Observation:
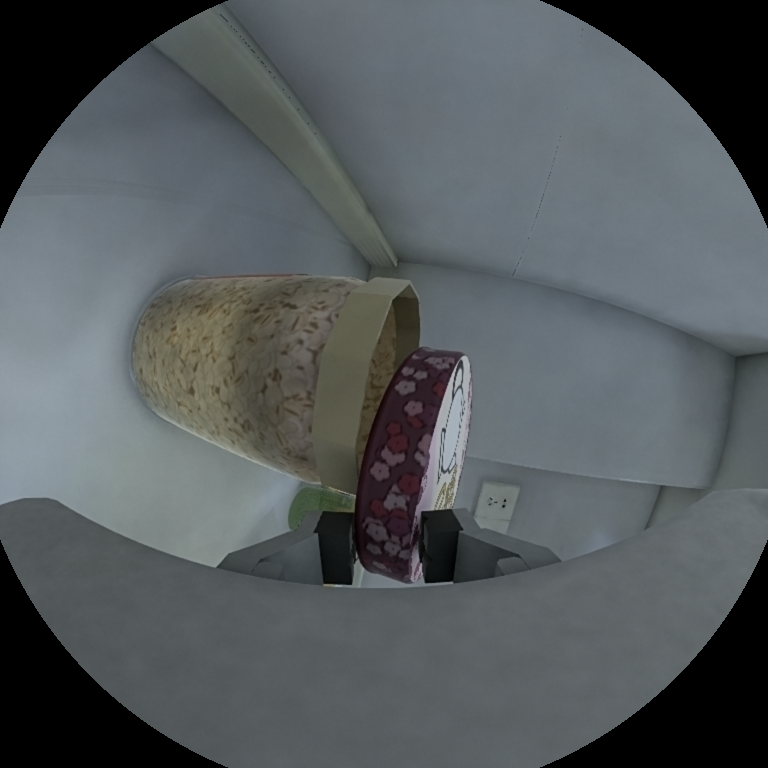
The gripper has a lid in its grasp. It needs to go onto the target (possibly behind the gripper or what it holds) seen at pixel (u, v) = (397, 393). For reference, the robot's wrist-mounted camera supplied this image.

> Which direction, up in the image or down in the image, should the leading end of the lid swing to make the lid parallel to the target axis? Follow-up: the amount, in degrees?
1 deg up

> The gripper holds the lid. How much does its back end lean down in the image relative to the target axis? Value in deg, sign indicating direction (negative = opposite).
-1

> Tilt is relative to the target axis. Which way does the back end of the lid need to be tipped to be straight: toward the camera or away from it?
The back end needs to be tipped away from the camera.

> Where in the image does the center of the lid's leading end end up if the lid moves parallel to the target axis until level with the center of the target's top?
(387, 457)

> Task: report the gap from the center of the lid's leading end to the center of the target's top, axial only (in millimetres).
11

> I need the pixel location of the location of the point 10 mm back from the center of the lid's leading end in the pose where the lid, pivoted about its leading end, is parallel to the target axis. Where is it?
(432, 467)

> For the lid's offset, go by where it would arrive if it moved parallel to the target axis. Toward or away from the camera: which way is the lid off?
Away from the camera

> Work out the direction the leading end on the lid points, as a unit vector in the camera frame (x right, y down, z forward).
[-0.90, -0.12, 0.41]

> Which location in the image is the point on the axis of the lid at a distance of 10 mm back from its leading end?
(432, 467)
